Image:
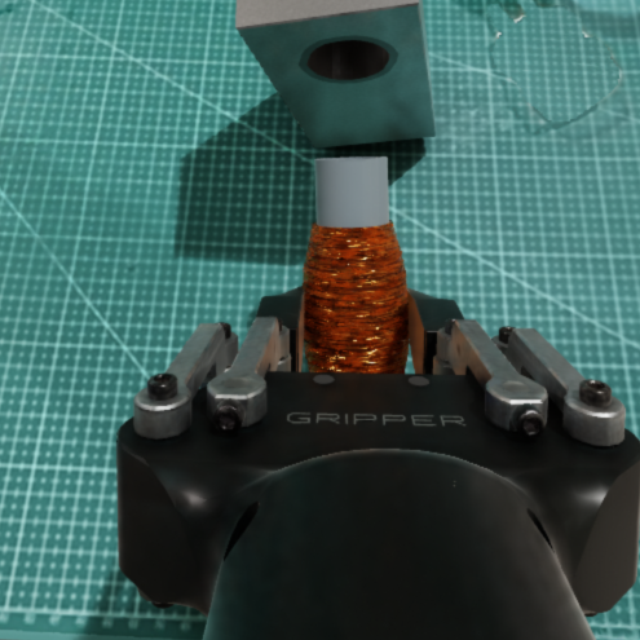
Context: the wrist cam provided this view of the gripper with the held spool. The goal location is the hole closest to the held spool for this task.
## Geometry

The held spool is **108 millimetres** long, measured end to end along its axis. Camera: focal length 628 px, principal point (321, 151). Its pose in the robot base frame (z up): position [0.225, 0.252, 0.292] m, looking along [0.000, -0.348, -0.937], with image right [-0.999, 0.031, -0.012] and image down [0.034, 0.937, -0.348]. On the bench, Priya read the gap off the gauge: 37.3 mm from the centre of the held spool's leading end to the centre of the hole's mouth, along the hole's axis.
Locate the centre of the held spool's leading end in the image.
(350, 158)

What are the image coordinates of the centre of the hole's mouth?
(348, 61)

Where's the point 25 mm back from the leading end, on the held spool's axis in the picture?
(352, 231)

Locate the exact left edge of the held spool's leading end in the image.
(314, 159)

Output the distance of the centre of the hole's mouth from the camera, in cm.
23.0 cm

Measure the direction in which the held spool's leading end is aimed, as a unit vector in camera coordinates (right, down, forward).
[-0.03, -1.00, -0.02]

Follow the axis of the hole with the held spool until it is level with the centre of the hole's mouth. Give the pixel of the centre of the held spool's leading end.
(347, 60)

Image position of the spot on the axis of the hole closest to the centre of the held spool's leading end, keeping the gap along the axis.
(352, 158)

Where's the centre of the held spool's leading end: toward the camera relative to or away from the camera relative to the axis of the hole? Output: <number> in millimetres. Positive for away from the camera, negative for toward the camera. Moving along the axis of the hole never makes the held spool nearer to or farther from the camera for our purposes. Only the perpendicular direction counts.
-0.1

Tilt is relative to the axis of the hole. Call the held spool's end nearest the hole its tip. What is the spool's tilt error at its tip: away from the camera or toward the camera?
The tip is off by 21° toward the camera.

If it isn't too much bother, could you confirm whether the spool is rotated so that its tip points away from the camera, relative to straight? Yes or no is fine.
No

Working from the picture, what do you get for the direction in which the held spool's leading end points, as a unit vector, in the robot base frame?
[-0.01, -0.93, 0.37]

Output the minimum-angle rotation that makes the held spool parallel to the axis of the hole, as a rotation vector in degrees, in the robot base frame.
[21, 0, 0]

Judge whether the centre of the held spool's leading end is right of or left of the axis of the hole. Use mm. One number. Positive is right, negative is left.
-0.4

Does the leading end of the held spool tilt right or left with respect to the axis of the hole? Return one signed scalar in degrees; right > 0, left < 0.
+1

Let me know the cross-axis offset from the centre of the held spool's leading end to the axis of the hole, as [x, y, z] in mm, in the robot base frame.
[-0.4, 0.0, -0.1]
